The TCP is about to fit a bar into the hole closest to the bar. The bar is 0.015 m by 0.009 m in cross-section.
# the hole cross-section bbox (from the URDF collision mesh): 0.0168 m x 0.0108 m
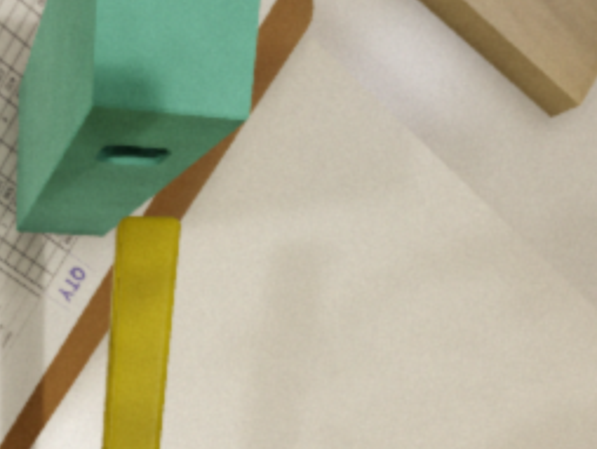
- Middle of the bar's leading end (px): (148, 218)
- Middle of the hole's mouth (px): (132, 155)
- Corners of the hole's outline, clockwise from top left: (105, 143), (175, 149), (157, 166), (91, 161)
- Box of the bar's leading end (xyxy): [117, 214, 180, 222]
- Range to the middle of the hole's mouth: 16.1 cm
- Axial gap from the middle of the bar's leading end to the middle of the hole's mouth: 13.4 mm
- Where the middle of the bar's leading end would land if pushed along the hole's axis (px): (152, 157)
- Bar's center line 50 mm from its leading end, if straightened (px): (135, 425)

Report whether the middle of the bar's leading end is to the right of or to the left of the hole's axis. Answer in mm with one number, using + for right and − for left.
4.7

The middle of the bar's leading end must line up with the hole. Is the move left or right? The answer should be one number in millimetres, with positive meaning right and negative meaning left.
-4.7

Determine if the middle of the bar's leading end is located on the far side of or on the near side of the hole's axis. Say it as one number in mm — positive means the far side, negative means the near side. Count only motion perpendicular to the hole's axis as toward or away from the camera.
1.8

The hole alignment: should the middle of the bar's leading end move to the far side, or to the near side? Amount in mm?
Near side, 1.8 mm

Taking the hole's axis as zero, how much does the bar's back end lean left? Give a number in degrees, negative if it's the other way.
0.9

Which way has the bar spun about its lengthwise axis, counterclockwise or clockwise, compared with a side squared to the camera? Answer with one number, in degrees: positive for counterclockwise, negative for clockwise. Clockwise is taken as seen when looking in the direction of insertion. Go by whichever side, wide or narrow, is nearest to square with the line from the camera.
-10.0

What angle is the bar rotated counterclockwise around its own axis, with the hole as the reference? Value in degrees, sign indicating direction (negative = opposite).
10.2
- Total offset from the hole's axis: 5.0 mm
